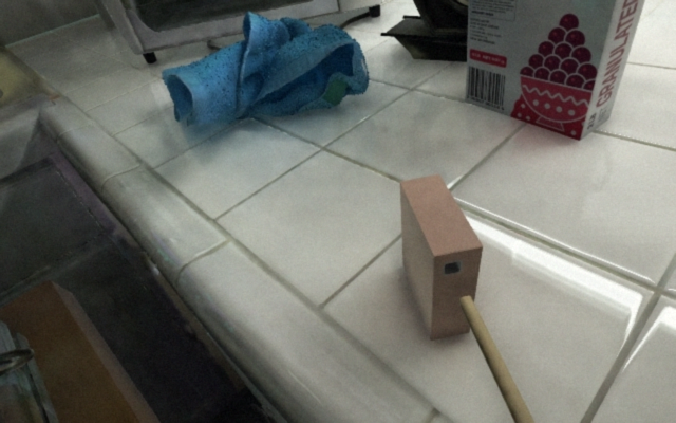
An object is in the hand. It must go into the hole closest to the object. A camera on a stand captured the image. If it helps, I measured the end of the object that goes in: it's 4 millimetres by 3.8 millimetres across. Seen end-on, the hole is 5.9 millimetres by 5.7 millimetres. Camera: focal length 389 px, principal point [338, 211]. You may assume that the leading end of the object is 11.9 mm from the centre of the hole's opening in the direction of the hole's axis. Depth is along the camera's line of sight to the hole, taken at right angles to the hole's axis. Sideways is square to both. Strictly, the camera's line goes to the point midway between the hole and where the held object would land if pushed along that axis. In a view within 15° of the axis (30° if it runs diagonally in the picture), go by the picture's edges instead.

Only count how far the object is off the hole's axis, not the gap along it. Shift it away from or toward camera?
Toward
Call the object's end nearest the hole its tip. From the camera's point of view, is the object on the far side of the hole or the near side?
The far side
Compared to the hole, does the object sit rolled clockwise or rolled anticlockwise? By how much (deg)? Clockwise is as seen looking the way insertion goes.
Can't tell exactly from this view: somewhere between 7° clockwise and 29° anticlockwise. A closer look or another angle would help.
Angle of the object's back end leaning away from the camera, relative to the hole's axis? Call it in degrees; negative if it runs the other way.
1
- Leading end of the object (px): [464, 299]
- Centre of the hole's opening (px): [452, 268]
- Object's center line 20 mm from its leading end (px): [490, 353]
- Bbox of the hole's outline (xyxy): [444, 261, 461, 274]
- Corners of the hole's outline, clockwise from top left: [444, 264], [461, 261], [459, 271], [444, 274]
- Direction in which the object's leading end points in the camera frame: [-0.15, -0.64, 0.76]
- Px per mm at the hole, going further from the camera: 1.7
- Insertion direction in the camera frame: [-0.14, -0.63, 0.76]
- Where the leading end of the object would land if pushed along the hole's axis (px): [452, 273]
